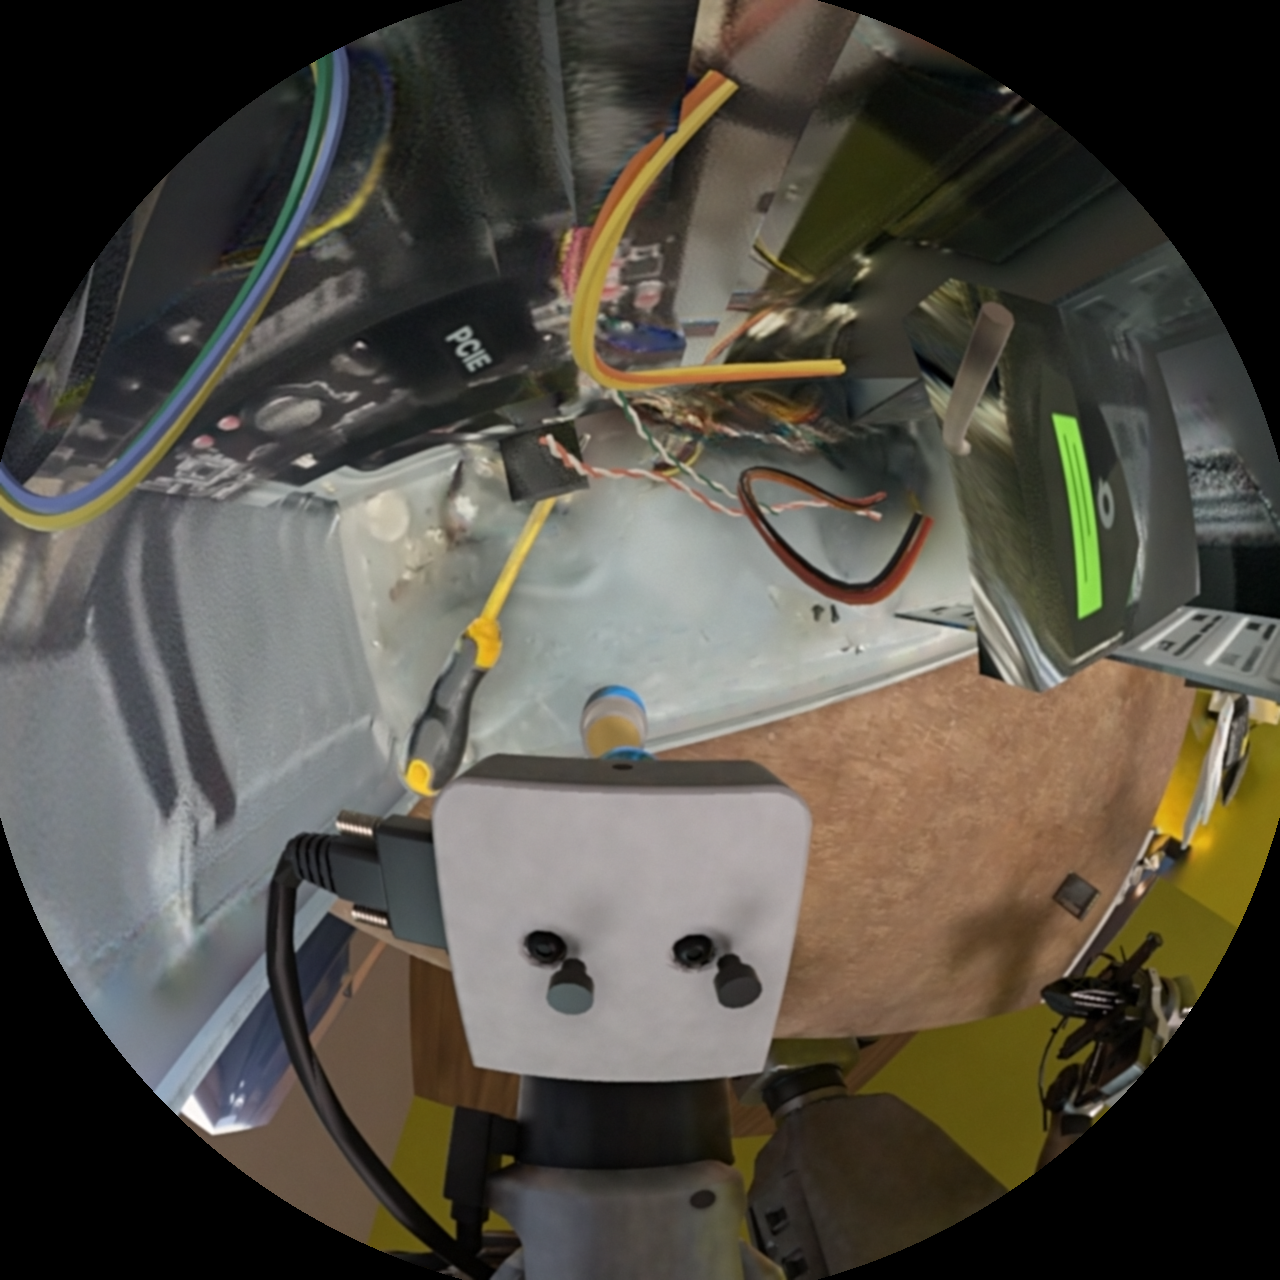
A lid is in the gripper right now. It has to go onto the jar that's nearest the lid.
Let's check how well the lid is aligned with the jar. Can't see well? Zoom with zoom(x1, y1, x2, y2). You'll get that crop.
zoom(510, 650, 720, 860)
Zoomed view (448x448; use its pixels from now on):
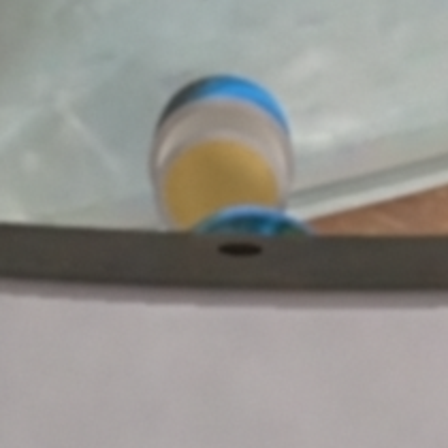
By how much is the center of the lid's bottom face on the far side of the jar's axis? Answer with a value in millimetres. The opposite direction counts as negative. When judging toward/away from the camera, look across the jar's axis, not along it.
9.3
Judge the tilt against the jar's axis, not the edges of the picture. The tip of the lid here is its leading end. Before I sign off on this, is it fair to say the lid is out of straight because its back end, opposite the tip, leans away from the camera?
No
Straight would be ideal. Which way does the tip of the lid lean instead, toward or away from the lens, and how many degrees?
Away from the lens, 16.4°
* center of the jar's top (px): (220, 194)
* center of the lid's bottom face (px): (249, 300)
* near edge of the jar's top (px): (220, 129)
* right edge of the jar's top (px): (289, 193)
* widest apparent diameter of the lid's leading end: 191 px
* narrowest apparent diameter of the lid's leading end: 183 px
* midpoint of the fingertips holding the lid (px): (250, 253)
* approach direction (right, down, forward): [-0.05, -0.13, 0.99]
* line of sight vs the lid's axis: 10.2°
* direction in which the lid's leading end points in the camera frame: [-0.04, 0.15, 0.99]
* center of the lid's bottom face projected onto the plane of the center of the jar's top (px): (247, 236)
